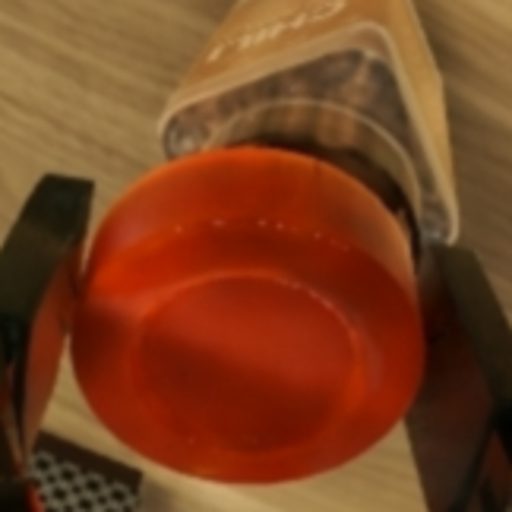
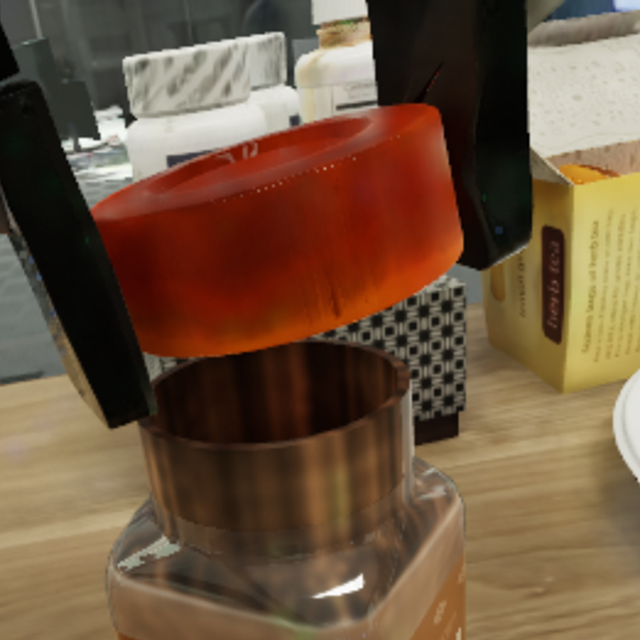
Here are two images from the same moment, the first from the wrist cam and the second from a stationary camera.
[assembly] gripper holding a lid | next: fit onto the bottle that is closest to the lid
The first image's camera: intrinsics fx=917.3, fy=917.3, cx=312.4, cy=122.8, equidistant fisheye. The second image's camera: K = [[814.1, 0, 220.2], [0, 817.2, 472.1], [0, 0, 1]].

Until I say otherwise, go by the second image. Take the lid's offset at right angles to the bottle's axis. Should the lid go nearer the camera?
Yes
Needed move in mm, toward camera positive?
3 mm
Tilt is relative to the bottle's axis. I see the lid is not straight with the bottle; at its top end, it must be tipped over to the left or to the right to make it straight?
It must be tipped to the right.
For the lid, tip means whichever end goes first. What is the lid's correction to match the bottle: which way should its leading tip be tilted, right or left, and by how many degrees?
Left, 8 degrees
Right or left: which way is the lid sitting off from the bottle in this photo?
right
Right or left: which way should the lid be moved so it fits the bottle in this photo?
left
